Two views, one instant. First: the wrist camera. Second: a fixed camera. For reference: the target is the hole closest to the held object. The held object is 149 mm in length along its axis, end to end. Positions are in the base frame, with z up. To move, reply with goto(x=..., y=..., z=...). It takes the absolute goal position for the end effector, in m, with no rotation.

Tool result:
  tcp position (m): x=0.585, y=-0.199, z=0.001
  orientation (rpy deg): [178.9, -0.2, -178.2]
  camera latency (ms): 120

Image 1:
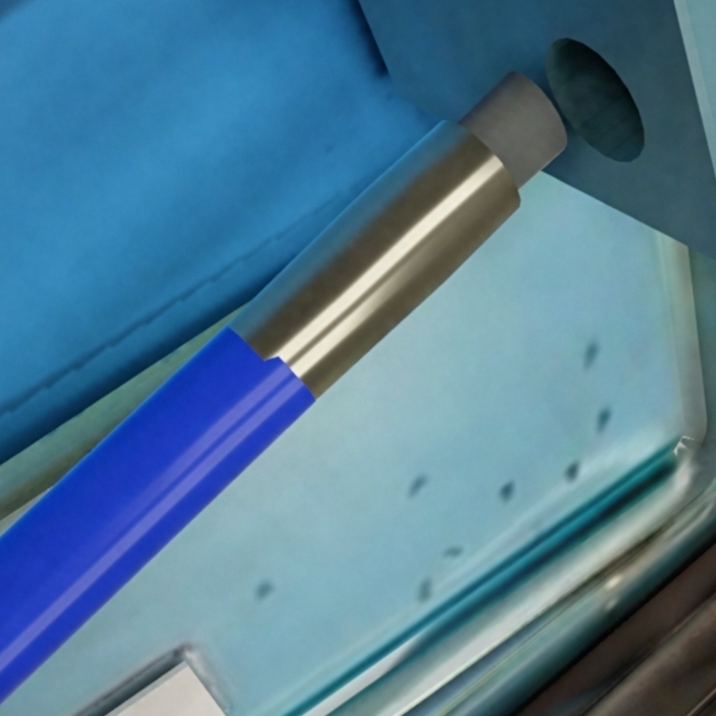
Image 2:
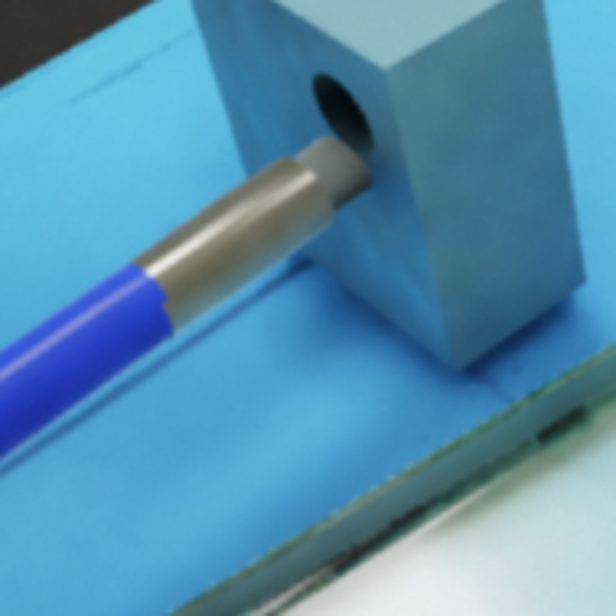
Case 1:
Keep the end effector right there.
goto(x=0.585, y=-0.199, z=0.001)
